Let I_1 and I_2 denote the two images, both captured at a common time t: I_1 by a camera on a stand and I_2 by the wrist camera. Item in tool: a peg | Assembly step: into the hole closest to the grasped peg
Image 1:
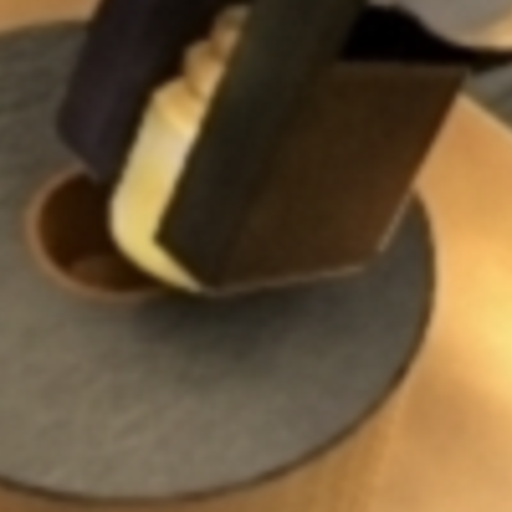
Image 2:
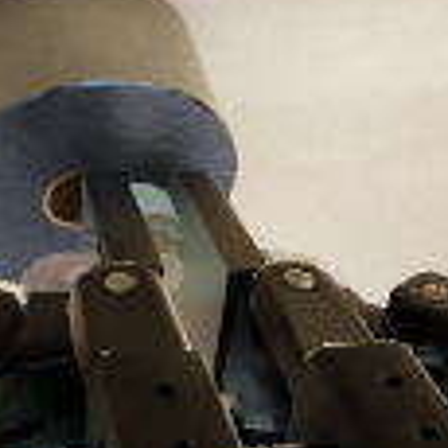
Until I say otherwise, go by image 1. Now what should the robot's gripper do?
Tilt the peg's rear end 14° left and 18° closer to the camera, pivoting on its leading end. Shift the peg 6 mm left and 6 mm farther from the camera. Then push it straight in.
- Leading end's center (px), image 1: (184, 247)
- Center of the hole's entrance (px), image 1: (120, 226)
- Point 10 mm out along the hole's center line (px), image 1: (125, 147)
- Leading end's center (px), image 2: (137, 215)
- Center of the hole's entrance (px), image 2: (87, 198)
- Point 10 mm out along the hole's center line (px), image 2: (97, 241)
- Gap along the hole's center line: 5 mm
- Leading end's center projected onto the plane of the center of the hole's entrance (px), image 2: (132, 194)
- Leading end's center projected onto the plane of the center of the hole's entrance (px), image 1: (179, 284)
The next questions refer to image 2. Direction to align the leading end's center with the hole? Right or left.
Left
